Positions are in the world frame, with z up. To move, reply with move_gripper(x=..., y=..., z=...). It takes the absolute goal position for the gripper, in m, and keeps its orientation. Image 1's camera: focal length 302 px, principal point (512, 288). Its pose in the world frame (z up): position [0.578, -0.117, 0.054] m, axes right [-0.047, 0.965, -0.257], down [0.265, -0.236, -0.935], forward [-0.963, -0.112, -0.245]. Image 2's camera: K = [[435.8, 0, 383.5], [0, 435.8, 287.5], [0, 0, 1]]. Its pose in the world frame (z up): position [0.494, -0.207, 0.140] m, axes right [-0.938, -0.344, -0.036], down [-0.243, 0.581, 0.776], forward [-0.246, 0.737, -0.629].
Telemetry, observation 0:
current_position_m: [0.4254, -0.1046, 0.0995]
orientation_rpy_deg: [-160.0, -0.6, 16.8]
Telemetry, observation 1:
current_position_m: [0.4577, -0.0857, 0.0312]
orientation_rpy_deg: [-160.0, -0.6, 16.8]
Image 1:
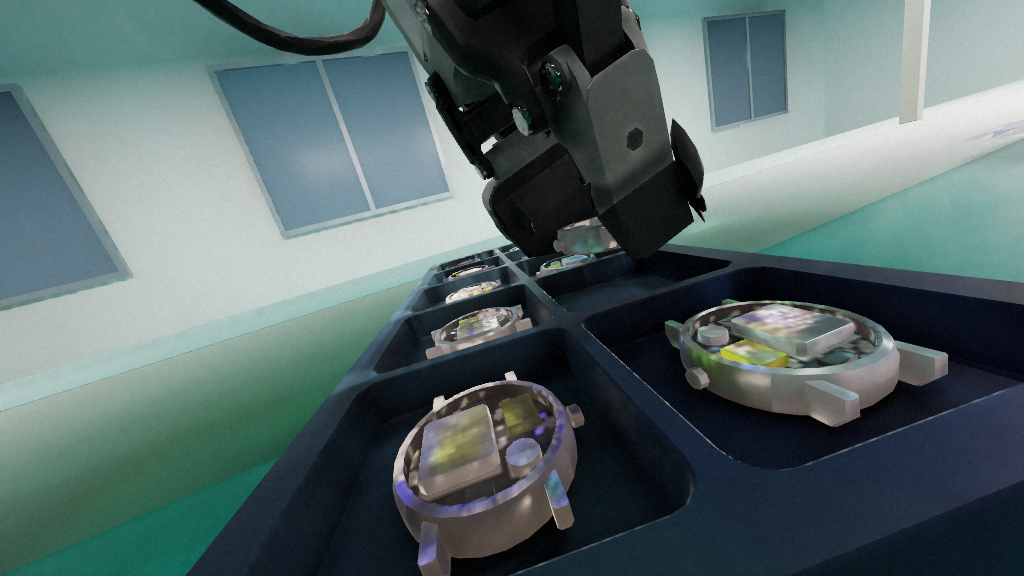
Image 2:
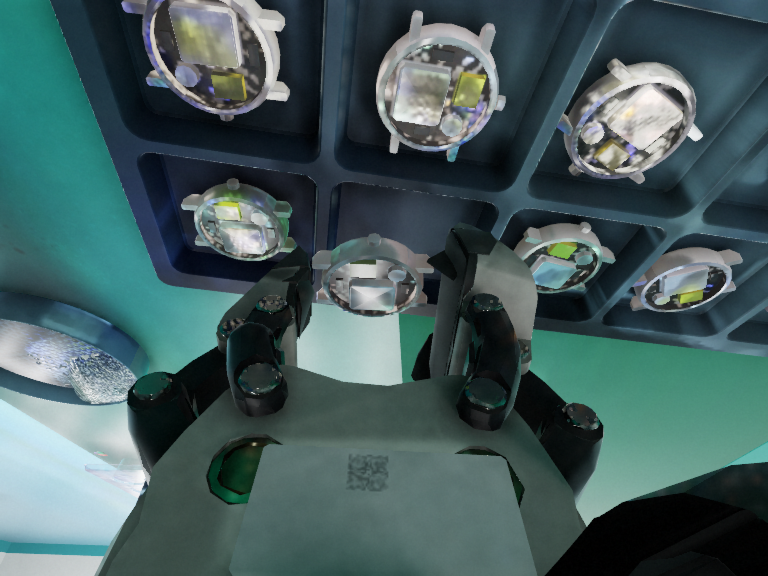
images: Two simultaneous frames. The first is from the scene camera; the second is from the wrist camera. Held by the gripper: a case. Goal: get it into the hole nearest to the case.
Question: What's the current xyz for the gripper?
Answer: [0.4577, -0.0857, 0.0312]
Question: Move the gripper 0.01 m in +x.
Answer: move_gripper(x=0.4677, y=-0.0857, z=0.0312)
